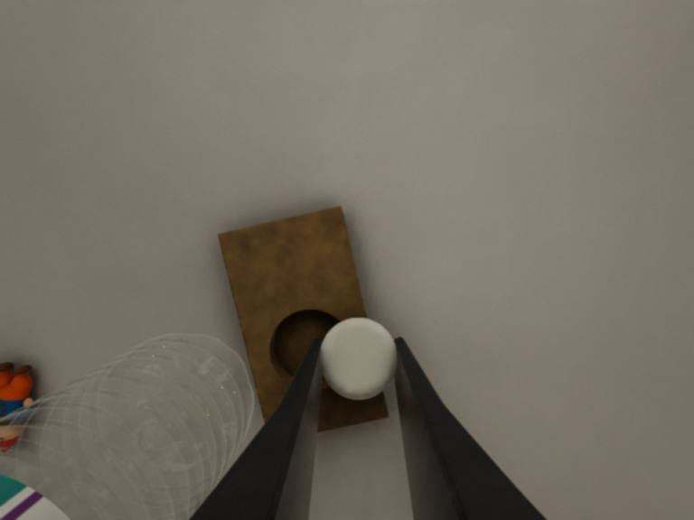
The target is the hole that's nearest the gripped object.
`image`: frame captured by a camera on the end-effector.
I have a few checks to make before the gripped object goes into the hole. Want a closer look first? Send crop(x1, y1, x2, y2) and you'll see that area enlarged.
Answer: crop(240, 250, 510, 520)
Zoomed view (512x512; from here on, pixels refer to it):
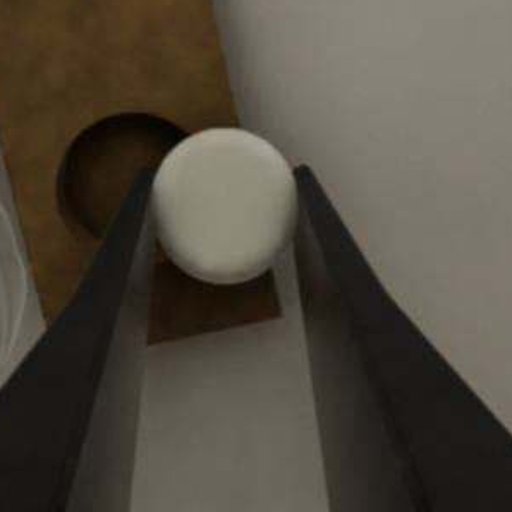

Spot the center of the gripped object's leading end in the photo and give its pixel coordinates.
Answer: [223, 207]

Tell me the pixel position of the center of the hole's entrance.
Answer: [133, 190]

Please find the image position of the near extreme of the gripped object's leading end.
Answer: [234, 138]

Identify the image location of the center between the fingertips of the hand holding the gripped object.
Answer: [218, 173]

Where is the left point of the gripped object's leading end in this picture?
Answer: [154, 196]

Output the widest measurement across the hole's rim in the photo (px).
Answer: 158

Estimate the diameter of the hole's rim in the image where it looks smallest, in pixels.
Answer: 153

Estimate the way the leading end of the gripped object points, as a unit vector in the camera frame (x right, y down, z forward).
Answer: [0.01, 0.40, 0.92]

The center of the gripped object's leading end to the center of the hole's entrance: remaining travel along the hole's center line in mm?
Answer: 9 mm

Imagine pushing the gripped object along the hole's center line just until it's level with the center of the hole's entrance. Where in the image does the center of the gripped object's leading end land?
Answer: [222, 192]

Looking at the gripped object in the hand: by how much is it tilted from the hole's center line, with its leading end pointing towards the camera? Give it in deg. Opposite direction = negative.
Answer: -27

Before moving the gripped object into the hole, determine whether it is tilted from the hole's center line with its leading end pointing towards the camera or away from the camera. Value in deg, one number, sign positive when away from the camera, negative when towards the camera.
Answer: +27
